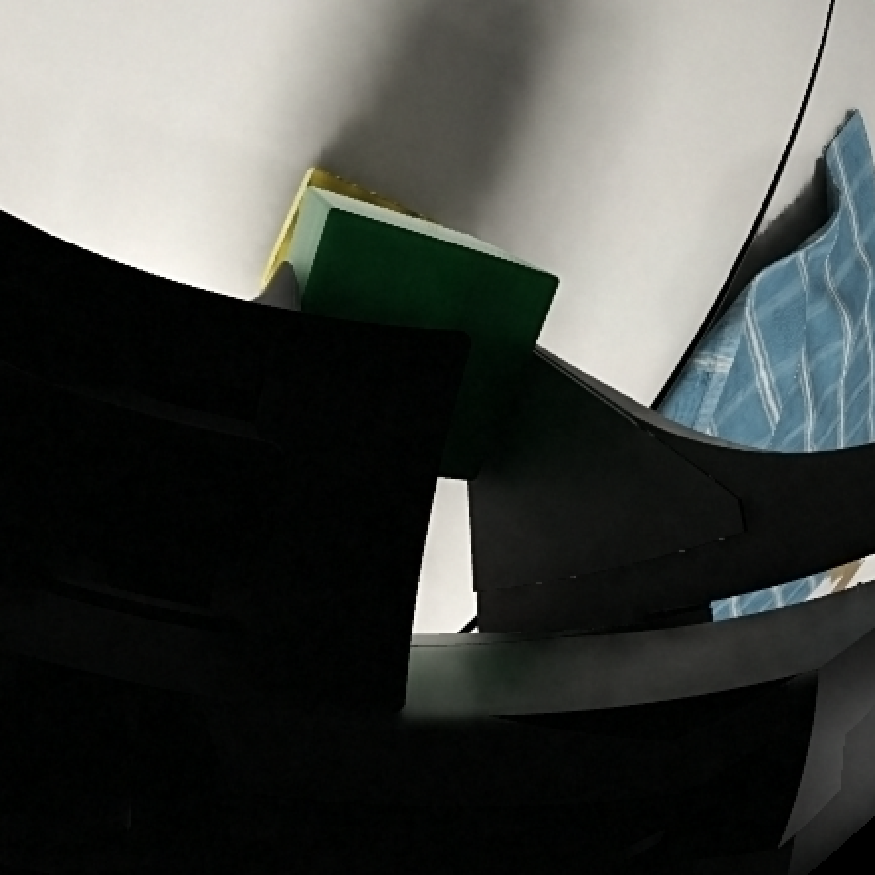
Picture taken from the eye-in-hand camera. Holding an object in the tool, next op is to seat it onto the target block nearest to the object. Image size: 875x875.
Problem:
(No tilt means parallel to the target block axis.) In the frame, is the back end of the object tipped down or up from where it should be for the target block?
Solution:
down
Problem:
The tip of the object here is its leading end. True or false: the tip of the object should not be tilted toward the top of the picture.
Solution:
True
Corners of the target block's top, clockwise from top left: (314, 166), (445, 225), (386, 352), (256, 301)
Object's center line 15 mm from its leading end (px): (377, 311)
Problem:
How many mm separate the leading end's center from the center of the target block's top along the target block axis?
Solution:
Hard to tell when looking along the axis: roughly 22 to 41 mm. A look from the side would settle it.
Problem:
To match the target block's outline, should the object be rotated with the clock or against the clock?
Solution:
with
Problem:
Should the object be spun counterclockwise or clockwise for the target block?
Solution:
Clockwise
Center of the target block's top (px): (352, 262)
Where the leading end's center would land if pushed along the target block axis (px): (351, 272)
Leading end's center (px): (366, 294)
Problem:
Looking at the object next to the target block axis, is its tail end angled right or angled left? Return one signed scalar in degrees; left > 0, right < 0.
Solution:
-2
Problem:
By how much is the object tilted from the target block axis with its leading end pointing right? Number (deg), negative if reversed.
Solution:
-2
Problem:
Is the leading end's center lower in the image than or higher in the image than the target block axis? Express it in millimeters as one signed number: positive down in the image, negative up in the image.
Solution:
3
